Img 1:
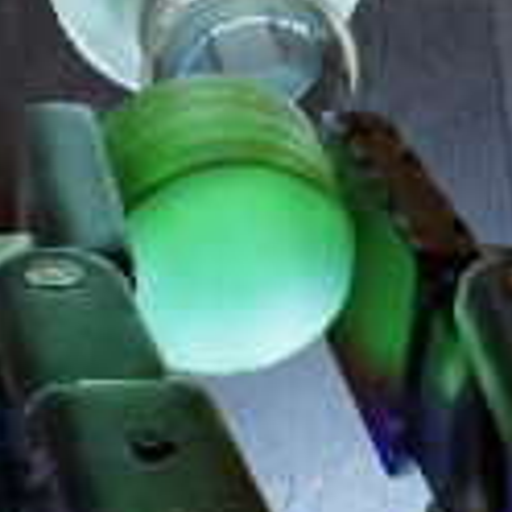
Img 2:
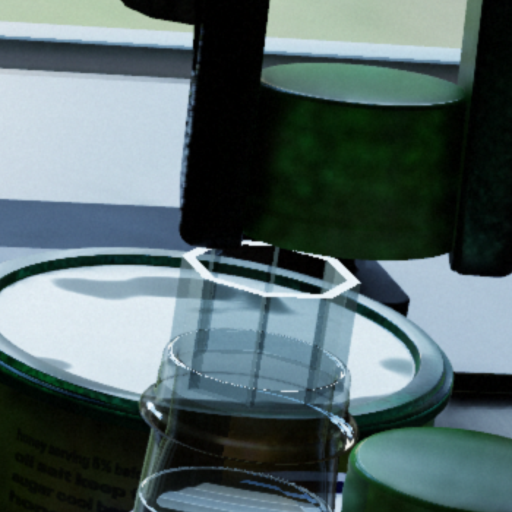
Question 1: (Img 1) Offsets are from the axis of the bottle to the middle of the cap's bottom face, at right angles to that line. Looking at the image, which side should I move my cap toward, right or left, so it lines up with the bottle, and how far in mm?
Right, 8.6 mm

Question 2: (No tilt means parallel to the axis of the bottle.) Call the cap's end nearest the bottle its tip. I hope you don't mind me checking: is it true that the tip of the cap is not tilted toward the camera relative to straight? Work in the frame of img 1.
No

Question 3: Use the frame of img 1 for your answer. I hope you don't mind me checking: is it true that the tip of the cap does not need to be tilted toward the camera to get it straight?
Yes
